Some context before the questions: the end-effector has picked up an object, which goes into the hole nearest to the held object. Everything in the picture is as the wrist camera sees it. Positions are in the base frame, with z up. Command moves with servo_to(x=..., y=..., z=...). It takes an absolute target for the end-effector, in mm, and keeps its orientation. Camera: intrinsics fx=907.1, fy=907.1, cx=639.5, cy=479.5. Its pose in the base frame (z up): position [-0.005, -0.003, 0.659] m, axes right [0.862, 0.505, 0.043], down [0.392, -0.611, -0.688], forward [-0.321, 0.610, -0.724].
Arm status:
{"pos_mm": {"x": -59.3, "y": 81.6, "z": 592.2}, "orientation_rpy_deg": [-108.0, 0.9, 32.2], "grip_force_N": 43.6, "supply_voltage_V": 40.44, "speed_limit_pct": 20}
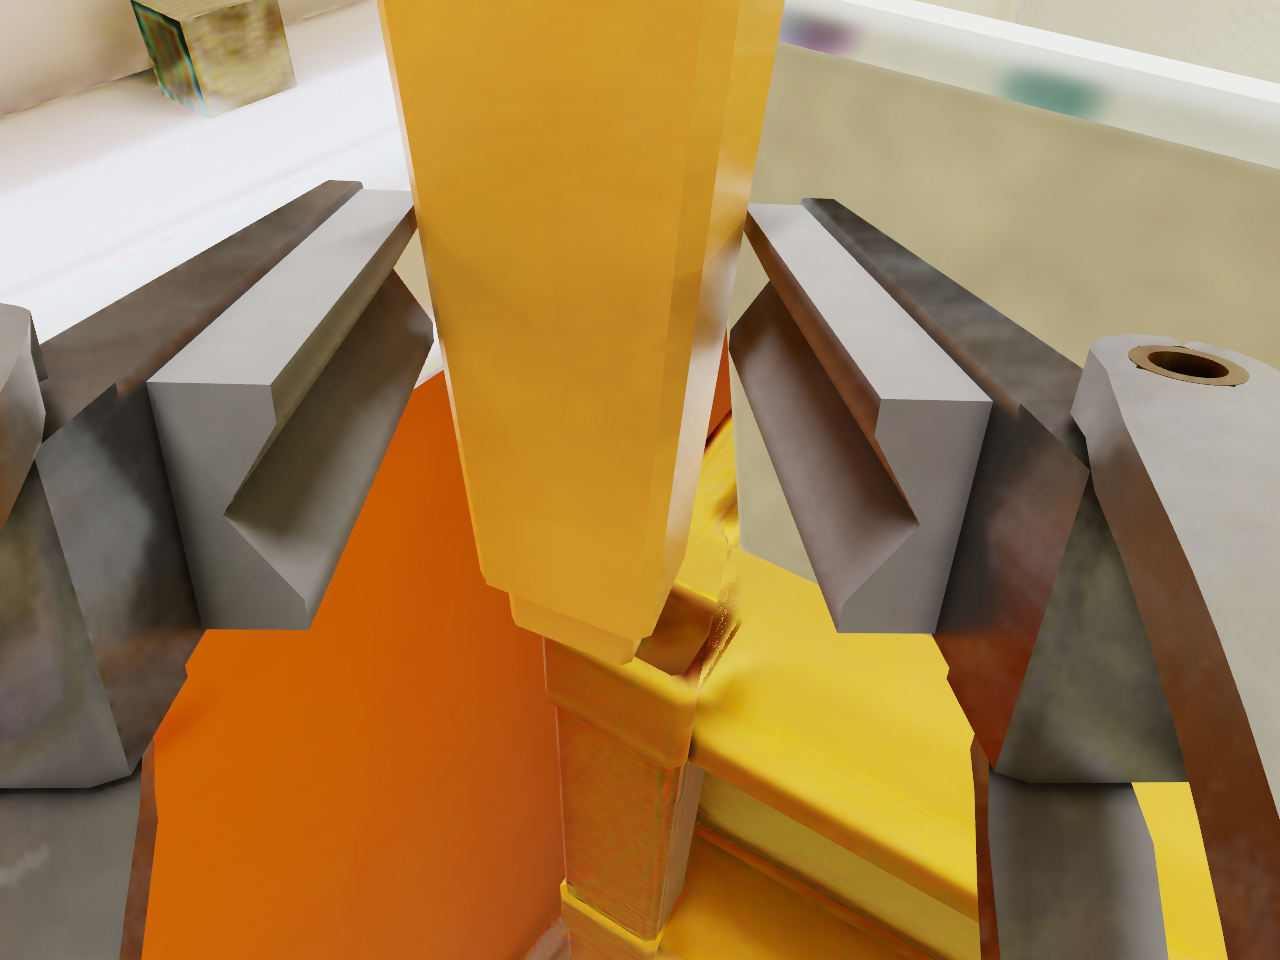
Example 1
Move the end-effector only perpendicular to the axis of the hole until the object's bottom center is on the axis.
servo_to(x=-49.2, y=88.0, z=592.2)
